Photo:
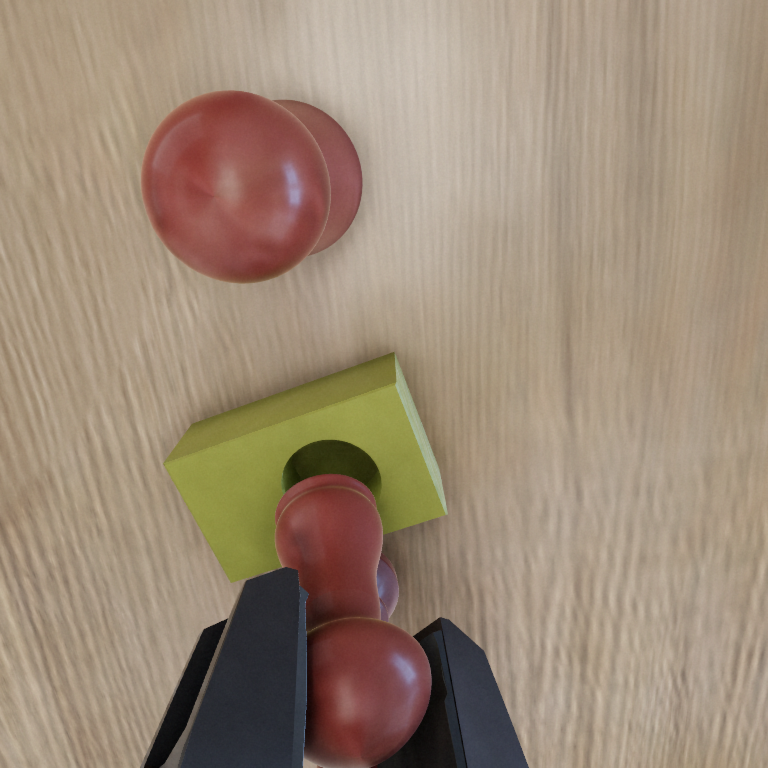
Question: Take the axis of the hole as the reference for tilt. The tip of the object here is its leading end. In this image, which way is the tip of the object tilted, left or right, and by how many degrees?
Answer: Left, 11 degrees

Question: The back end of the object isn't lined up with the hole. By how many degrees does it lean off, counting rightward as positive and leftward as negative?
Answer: +11°

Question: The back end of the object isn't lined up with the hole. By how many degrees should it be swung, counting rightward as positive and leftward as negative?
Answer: -11°

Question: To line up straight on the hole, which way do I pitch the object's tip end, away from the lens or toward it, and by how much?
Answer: Away from the lens, 6°
